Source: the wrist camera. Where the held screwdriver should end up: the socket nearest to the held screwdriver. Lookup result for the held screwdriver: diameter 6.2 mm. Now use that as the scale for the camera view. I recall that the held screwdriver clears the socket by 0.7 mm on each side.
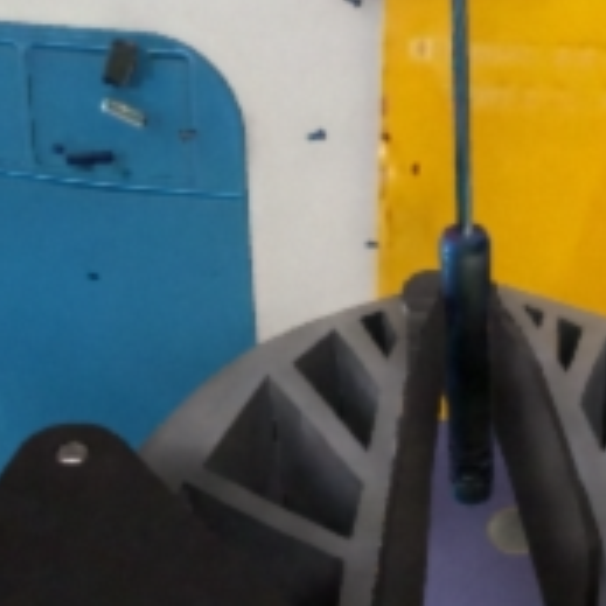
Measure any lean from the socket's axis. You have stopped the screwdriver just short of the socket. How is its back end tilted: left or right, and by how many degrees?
Left, 5°
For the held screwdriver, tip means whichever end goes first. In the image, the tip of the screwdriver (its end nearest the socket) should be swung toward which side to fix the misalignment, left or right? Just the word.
left
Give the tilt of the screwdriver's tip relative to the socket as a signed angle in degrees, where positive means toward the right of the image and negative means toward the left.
+5°
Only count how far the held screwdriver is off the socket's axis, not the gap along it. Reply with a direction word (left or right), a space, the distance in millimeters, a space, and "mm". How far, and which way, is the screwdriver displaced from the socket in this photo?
left 7 mm
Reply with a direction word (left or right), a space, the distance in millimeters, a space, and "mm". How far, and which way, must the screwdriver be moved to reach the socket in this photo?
right 7 mm
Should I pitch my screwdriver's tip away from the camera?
Yes.
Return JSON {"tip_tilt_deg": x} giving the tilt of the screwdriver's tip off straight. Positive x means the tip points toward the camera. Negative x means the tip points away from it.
{"tip_tilt_deg": 10}
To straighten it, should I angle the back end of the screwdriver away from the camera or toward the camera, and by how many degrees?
Toward the camera, 10 degrees
